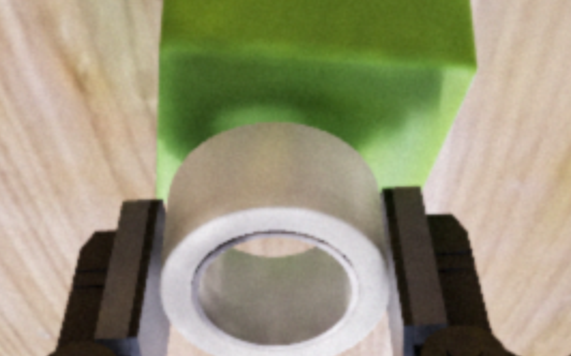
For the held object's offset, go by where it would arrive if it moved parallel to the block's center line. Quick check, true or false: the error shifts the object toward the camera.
False
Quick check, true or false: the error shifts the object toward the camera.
False
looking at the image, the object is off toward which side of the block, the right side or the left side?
the left side
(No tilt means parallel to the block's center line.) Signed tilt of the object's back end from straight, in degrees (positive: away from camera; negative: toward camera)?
-20°
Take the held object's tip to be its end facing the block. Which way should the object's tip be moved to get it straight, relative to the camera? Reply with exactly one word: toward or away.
toward
